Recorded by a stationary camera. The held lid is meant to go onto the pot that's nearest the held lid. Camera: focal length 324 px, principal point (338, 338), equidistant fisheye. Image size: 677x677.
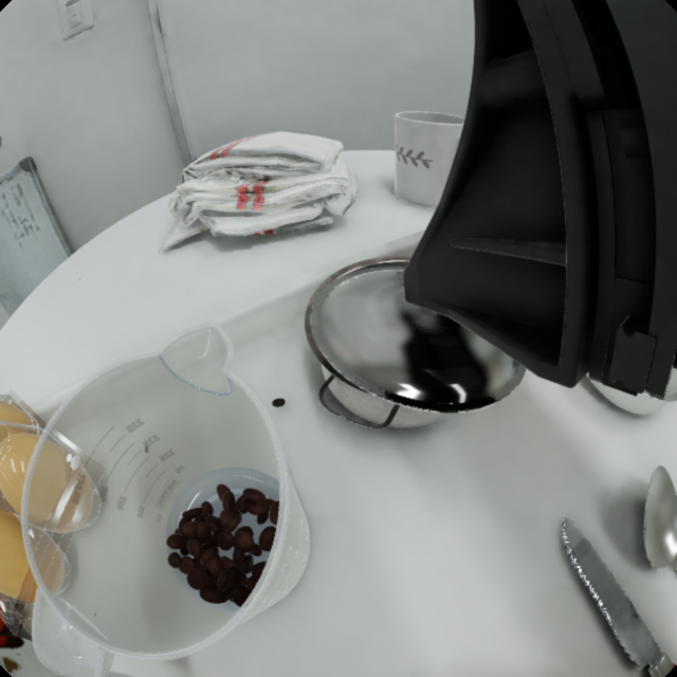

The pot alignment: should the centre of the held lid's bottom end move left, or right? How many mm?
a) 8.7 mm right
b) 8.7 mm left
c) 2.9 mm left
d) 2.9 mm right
b
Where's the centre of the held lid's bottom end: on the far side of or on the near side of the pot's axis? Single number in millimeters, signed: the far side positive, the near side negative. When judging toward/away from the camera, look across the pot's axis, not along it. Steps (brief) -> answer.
Leading end at (423, 322), pot at (405, 312)
Gap along the axis ≈ 15.2 mm
Pushed straight on, it lands at (419, 346)
Its miss has a component of 31.3 px to the near side
Scale that way ≈ 1.55 px/mm
Offset = 31.3 / 1.55 = 20.2 mm
Final answer: -20.2
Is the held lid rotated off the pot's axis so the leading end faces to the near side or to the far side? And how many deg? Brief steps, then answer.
If it were straight, the held lid would be seen about 45° from end-on
It's seen about 55° from end-on
Its upper end leans 55 - 45 = 10° to the far side, so its leading end points to the near side
Final answer: Near side, 10 deg
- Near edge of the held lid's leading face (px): (415, 410)
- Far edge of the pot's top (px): (413, 257)
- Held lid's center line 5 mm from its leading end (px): (426, 312)
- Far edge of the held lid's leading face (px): (426, 272)
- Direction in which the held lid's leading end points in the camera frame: [-0.06, 0.76, 0.65]
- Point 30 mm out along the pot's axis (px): (410, 262)
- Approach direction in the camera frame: [0.07, 0.66, 0.74]
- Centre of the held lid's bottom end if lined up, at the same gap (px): (407, 288)
